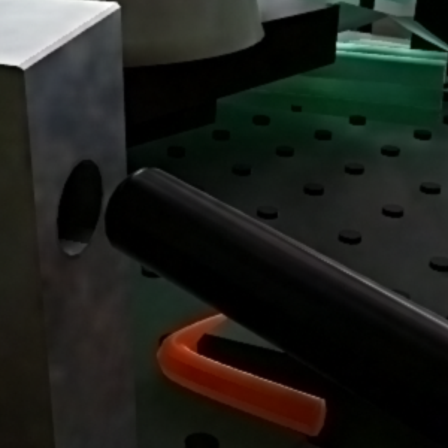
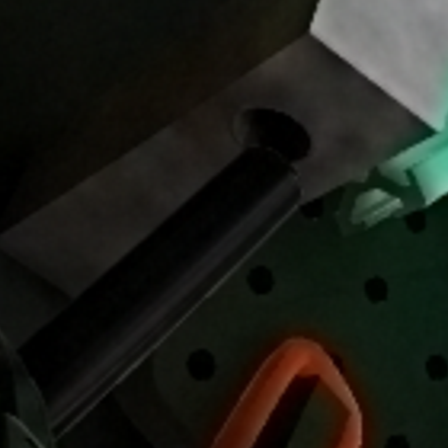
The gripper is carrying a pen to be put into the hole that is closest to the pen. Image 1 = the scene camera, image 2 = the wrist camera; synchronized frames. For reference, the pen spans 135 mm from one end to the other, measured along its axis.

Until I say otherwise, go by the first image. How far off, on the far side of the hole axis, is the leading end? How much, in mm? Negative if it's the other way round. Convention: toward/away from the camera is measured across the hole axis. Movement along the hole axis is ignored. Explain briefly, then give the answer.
The first image: leading end at [128, 204], hole at [80, 207]
The second image: leading end at [275, 172], hole at [271, 135]
Let g be the gap along the axis, d the offset away from the first image's camera, and s the offset downward in the first image
s ≈ -1.3 mm
In the first image it looks 5.5 mm out along the axis: 0.91 g + 0.42 d = 5.5
In the second image it looks 2.3 mm across the axis (right is positive): 0.54 d - 0.84 s = 2.3
Solving: g = 5.0 mm, d = 2.2 mm
Answer: 2.2

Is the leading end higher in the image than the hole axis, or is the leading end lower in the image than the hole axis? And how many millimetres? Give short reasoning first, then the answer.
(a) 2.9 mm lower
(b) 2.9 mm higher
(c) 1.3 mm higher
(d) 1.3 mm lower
Leading end at [128, 204], hole at [80, 207]
Gap along the axis ≈ 5.1 mm
Pushed straight in, it lands at [90, 197]
Its miss has a component of 11.0 px toward the top of the picture
Scale that way ≈ 8.44 px/mm
Offset = 11.0 / 8.44 = 1.3 mm
Answer: c

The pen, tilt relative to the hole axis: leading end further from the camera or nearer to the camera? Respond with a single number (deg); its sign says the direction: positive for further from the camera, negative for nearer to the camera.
15

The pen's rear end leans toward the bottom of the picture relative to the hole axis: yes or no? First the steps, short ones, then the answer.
Leading end at [128, 204]
30 mm back along its center line: [341, 323]
If it were straight, that would be at [385, 248]
The difference has a component of 78.9 px toward the bottom of the picture
At about 9.66 px/mm, that's 78.9 / 9.66 = 8.2 mm
Its rear end leans asin(8.2 / 30) = 16° that way, so its leading end points toward the top of the picture
Answer: Yes
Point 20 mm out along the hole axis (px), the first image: [243, 236]
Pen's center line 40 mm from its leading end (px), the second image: [84, 352]
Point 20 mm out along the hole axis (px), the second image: [231, 248]
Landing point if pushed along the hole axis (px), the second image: [285, 145]
